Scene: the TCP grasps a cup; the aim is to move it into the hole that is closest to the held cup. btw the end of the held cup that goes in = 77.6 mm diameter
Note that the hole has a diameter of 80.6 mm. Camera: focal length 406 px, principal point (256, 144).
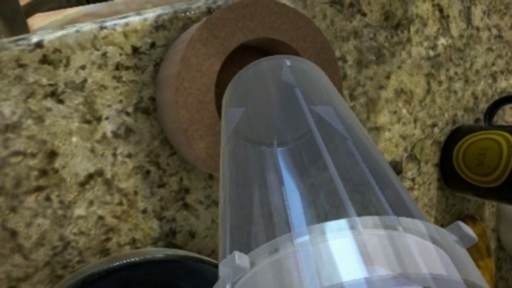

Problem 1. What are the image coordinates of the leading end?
(277, 104)
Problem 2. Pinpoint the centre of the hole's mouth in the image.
(268, 95)
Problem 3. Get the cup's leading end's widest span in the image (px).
110
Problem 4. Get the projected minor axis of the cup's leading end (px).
90
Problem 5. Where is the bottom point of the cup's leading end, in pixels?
(274, 146)
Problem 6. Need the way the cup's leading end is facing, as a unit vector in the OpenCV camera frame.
[-0.13, -0.63, 0.77]
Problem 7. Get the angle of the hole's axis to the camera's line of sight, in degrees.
28
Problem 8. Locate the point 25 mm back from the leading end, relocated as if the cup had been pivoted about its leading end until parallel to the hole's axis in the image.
(297, 103)
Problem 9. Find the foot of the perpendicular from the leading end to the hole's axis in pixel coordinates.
(285, 93)
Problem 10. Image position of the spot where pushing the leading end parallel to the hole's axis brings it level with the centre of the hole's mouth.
(260, 104)
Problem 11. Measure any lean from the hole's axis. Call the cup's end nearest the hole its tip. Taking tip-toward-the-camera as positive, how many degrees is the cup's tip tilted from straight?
-19 degrees
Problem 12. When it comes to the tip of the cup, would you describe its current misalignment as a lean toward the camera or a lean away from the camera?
Away
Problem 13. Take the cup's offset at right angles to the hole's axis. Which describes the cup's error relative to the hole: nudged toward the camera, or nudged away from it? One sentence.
It's nudged toward the camera.
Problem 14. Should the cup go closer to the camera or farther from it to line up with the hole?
Farther
